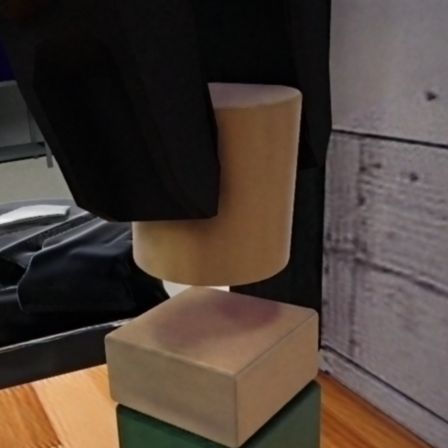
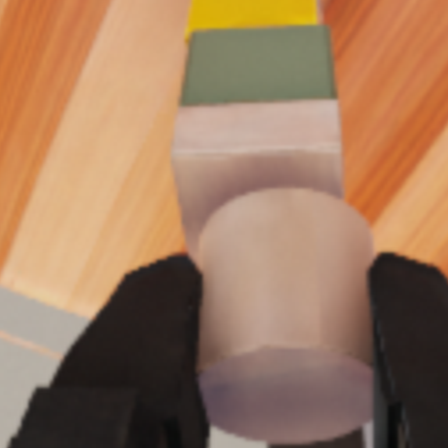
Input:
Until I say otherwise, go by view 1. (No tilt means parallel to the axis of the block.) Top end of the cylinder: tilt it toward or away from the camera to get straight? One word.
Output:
away

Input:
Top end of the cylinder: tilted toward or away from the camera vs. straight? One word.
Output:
toward

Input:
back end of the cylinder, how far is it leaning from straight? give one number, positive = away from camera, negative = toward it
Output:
-2°

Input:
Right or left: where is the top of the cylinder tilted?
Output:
right

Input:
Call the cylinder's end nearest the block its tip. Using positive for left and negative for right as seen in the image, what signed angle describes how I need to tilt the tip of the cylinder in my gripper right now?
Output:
-3°

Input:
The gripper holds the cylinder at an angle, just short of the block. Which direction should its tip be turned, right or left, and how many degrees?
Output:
Right, 3 degrees

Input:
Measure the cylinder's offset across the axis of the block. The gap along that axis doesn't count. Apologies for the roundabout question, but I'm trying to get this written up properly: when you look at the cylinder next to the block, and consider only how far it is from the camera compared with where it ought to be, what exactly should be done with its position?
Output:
Move it closer to the camera

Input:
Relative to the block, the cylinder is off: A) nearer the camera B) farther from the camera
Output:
B

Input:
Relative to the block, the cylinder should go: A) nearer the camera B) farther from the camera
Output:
A
